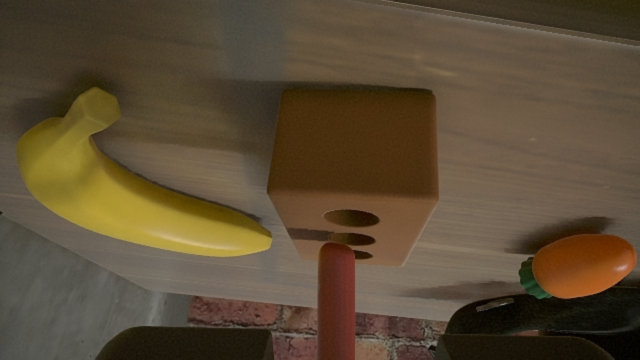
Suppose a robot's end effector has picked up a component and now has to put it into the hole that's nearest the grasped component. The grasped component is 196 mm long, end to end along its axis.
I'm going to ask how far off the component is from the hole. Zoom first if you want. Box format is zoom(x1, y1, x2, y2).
zoom(250, 160, 450, 360)
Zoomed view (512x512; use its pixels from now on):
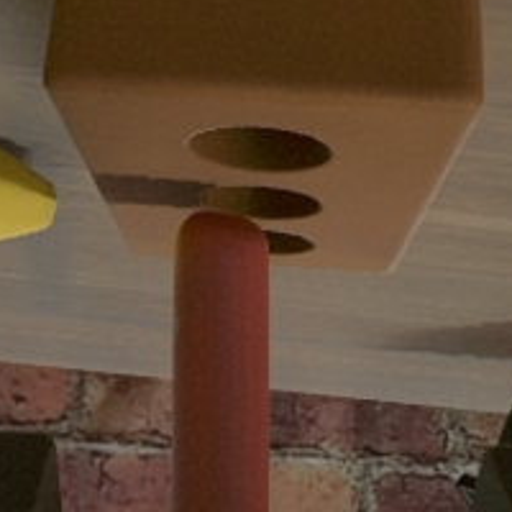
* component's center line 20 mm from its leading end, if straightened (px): (211, 343)
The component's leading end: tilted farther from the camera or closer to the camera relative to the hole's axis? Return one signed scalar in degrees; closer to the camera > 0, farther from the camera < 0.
-2
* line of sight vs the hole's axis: 75°
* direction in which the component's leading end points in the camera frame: [0.10, -0.90, 0.43]
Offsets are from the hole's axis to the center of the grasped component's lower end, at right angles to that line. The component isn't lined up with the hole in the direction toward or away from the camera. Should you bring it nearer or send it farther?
Farther
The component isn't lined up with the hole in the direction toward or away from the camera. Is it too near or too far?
Too near
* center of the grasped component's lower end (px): (221, 215)
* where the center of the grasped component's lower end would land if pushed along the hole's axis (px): (222, 196)
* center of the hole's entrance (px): (259, 203)
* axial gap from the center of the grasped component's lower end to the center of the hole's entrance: 3 mm
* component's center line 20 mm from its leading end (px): (210, 342)
